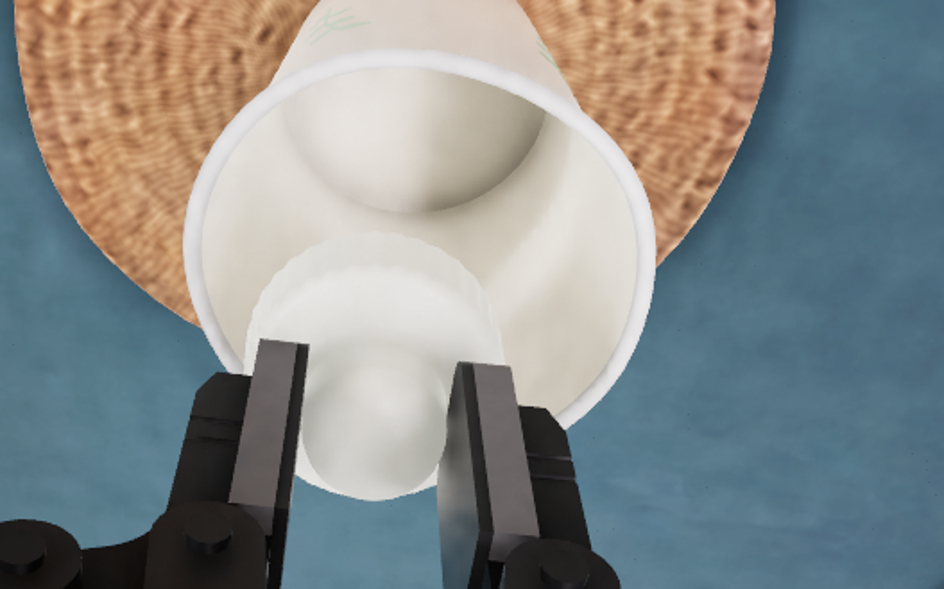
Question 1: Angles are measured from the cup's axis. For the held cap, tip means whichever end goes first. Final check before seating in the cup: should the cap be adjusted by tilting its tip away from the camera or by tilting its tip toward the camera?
It should be adjusted by tilting its tip 7° toward the camera.

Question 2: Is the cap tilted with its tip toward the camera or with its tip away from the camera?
It's tilted 7° with its tip away from the camera.

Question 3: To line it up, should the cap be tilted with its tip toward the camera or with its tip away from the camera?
Tilt it 7° with its tip toward the camera.

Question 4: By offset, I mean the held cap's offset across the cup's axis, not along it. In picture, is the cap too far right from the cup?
No

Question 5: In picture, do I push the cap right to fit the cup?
Yes

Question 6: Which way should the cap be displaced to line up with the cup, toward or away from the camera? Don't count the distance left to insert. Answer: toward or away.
toward
